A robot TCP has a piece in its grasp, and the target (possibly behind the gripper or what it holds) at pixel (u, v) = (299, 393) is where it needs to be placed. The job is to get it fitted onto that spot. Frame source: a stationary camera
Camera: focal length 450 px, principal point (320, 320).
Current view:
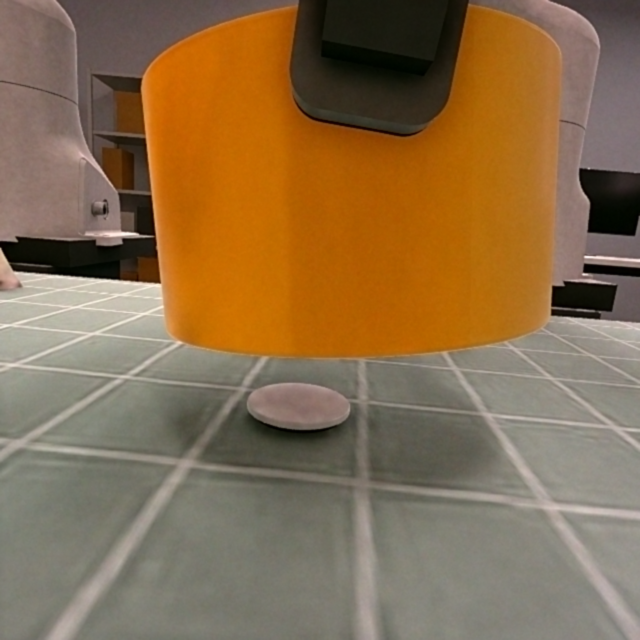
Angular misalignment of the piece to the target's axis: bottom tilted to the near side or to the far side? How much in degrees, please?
near side, 2°

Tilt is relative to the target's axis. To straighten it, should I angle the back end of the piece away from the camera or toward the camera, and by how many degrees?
Toward the camera, 2 degrees

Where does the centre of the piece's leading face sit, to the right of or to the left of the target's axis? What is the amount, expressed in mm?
right, 12.6 mm

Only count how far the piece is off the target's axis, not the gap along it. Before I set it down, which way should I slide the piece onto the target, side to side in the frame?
Left

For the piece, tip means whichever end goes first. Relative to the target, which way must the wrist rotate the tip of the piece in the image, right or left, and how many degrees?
Left, 7 degrees

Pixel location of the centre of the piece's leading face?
(351, 314)

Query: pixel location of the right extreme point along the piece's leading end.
(531, 308)

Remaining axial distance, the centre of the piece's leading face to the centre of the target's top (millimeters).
24.0 mm

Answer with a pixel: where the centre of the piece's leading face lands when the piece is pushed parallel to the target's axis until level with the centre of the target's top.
(344, 399)

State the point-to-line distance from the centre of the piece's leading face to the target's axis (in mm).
12.6 mm
